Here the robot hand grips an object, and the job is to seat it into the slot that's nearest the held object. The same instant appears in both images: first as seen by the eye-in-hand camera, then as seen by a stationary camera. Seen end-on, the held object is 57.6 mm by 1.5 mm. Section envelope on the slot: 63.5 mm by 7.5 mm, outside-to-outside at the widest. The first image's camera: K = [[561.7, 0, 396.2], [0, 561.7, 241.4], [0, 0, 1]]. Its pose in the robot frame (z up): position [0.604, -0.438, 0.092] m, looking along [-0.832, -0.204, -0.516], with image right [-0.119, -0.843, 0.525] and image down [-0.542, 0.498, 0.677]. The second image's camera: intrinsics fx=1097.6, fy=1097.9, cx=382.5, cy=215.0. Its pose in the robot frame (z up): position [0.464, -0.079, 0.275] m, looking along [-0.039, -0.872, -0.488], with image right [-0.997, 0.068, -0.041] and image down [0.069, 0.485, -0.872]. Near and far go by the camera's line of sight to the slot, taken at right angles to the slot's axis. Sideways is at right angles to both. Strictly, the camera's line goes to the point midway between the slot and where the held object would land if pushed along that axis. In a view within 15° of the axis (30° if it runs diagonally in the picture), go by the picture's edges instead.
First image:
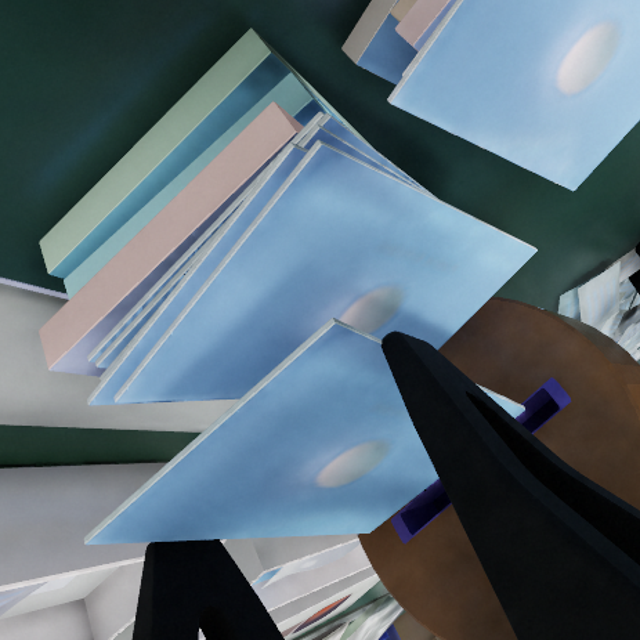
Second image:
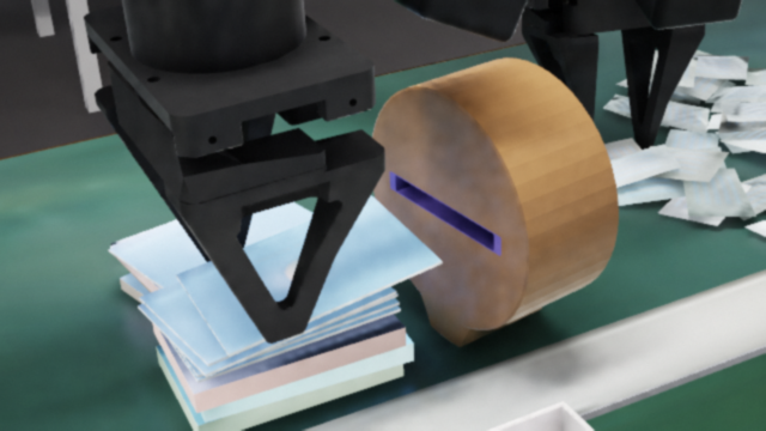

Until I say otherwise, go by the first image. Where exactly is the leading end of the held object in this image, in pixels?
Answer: (444, 471)

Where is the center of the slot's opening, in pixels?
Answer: (475, 464)

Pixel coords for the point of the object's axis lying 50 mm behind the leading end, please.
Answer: (337, 455)

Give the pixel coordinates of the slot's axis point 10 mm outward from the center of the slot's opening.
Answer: (460, 468)

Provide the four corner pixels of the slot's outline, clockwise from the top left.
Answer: (399, 514), (543, 386), (560, 408), (411, 536)

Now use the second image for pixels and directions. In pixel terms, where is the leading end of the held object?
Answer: (405, 227)

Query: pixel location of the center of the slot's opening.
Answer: (442, 211)

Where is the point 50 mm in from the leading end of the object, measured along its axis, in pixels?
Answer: (290, 276)

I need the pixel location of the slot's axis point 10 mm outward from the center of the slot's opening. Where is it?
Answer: (422, 219)

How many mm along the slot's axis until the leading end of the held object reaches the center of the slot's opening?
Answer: 18.4 mm

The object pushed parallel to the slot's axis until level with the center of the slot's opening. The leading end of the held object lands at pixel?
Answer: (442, 213)

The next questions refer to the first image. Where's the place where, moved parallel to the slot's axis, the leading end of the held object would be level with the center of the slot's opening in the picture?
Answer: (473, 463)

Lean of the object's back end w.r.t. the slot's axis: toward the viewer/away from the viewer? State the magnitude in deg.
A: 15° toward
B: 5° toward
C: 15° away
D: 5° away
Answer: B

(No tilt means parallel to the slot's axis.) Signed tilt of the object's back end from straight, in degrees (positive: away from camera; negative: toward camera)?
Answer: -5°

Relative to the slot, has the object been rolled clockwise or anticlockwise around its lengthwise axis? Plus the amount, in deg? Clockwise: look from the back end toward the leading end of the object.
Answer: clockwise, 1°

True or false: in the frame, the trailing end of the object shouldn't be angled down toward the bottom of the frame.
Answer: False

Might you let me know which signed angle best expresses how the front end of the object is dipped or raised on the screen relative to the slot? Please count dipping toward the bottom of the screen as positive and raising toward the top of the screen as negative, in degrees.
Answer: +9°

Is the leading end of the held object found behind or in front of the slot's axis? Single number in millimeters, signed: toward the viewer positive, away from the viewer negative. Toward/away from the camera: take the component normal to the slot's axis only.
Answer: -0.6

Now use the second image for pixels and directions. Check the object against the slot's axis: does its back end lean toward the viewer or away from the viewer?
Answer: away

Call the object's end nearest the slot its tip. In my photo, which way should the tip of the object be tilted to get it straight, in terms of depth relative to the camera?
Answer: Away from the camera
